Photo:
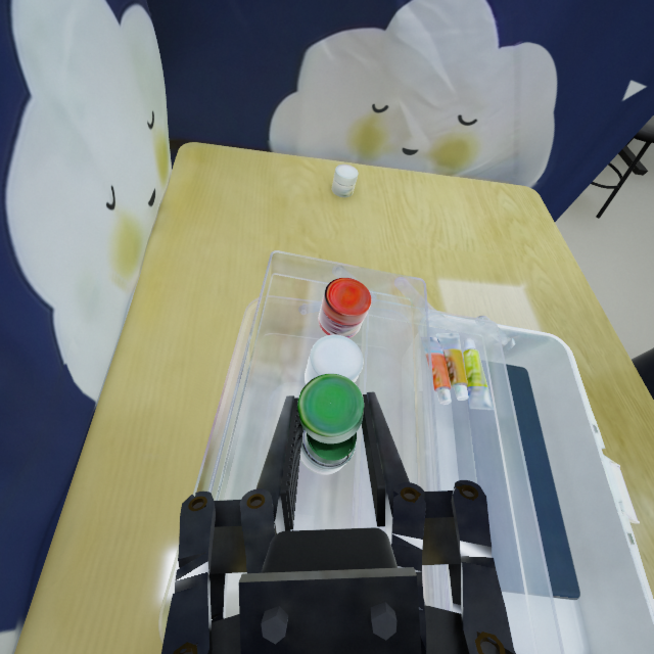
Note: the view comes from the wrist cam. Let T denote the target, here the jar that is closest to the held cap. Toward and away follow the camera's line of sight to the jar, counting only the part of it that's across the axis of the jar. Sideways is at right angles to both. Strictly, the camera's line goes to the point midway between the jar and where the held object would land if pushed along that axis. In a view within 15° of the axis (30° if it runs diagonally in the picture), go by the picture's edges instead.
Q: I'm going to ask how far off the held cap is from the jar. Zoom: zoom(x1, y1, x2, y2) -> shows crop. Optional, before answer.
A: zoom(270, 360, 420, 510)
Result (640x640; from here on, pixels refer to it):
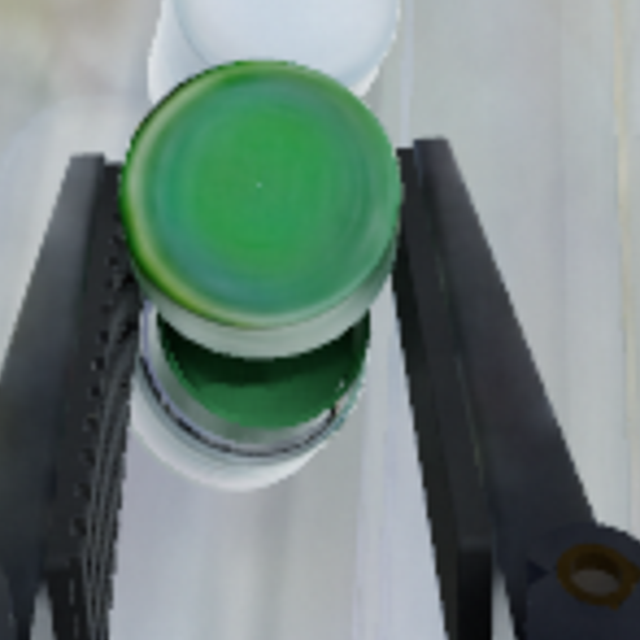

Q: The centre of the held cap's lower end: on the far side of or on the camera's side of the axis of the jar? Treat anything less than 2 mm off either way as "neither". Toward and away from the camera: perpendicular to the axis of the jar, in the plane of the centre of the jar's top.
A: far side

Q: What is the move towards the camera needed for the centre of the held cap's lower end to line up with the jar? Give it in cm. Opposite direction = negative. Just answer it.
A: 0.53

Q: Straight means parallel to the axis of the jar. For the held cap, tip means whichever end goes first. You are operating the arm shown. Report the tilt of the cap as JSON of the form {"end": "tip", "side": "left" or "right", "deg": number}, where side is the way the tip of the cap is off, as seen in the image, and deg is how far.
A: {"end": "tip", "side": "right", "deg": 11}

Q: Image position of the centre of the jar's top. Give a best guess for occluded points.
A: (264, 315)

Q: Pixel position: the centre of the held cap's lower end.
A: (262, 220)

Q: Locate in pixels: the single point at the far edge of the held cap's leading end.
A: (326, 109)

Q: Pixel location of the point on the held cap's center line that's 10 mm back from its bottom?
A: (259, 190)

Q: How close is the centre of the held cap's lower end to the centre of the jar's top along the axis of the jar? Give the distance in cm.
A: 1.37 cm

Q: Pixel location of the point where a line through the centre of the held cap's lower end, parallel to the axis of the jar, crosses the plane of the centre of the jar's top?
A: (243, 254)

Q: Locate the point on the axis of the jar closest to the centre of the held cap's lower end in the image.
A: (284, 283)

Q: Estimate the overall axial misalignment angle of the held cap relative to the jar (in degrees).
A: 12
